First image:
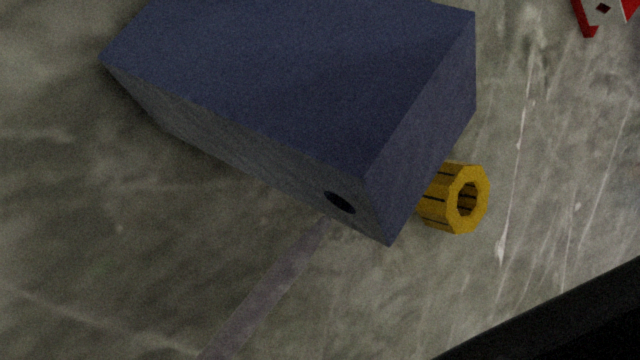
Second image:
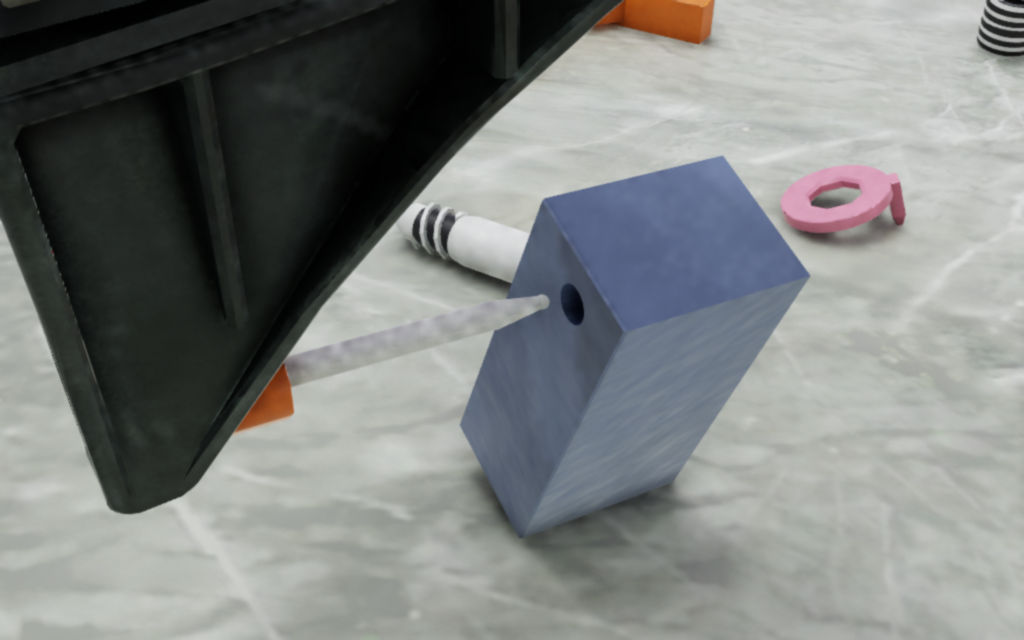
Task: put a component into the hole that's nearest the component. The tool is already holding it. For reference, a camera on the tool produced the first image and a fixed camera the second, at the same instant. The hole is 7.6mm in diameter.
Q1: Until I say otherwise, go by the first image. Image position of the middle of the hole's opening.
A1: (339, 202)
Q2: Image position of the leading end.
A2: (329, 217)
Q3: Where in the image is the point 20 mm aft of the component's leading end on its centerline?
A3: (262, 299)
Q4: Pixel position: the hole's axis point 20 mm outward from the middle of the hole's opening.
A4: (282, 286)
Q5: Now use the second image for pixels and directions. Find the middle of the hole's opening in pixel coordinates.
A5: (572, 304)
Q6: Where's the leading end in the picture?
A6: (548, 300)
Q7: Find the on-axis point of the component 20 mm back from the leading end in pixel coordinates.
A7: (442, 329)
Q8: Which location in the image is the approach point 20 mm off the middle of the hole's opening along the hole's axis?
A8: (471, 333)
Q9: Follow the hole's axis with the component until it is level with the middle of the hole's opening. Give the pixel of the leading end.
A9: (568, 294)
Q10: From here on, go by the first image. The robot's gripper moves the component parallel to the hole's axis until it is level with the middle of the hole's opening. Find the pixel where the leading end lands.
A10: (340, 200)
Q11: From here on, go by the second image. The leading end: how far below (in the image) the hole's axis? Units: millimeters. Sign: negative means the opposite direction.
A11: -2
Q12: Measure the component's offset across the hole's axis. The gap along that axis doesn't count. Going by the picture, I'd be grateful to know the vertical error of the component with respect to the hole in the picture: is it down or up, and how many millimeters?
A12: Up, 2 mm
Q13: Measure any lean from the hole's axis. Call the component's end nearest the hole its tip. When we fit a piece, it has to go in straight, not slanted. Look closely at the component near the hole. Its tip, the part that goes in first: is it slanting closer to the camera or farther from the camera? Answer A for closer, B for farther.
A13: A
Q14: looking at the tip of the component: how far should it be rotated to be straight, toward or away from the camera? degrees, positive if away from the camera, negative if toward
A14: +5°
